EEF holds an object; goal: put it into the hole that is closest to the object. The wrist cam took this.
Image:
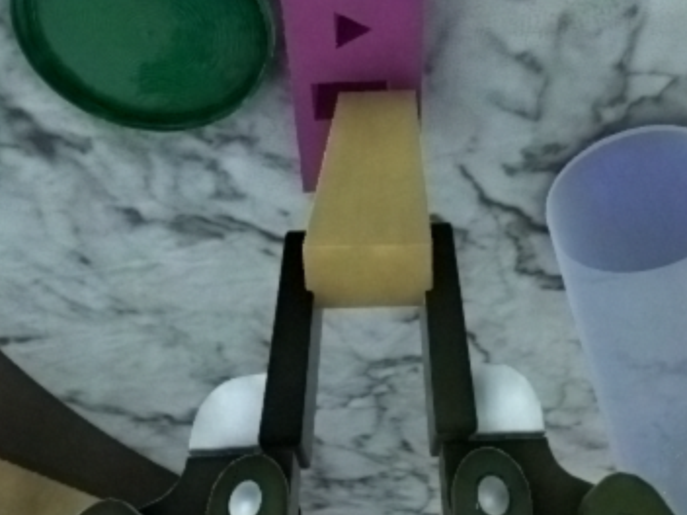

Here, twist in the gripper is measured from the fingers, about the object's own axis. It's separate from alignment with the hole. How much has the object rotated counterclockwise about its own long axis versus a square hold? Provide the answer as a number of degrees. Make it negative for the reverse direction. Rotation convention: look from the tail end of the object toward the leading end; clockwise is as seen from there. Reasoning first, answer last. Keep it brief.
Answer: Across its leading end, its midline runs from [340, 112] to [415, 109]
Square in the fingers, that would run from [340, 111] to [415, 110]
So it's rolled about 1° counterclockwise
Final answer: 1
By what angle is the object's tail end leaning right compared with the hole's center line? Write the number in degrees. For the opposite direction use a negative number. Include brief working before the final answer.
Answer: Leading end at [377, 110]
50 mm back along its center line: [372, 202]
If it were straight, that would be at [384, 241]
The difference has a component of 11.2 px left
At about 4.08 px/mm, that's 11.2 / 4.08 = 2.7 mm
Its tail end leans asin(2.7 / 50) = 3° that way, so its leading end points right
Final answer: -3
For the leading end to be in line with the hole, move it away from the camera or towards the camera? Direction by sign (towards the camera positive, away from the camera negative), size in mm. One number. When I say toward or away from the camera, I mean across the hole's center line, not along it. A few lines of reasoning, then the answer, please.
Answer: Leading end at [377, 110], hole at [351, 100]
Gap along the axis ≈ 5.4 mm
Pushed straight in, it lands at [377, 100]
Its miss has a component of 0.6 px away from the camera
Scale that way ≈ 2.33 px/mm
Offset = 0.6 / 2.33 = 0.3 mm
Final answer: 0.3
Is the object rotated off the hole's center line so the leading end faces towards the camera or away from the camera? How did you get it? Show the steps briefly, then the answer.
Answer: If it were straight, the object would be seen about 40° from end-on
It's seen about 26° from end-on
Its tail end leans 40 - 26 = 14° towards the camera, so its leading end points away from the camera
Final answer: Away
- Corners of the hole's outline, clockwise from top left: [310, 83], [389, 80], [389, 117], [314, 120]
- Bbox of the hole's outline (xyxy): [310, 80, 389, 120]
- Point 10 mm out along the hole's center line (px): [350, 120]
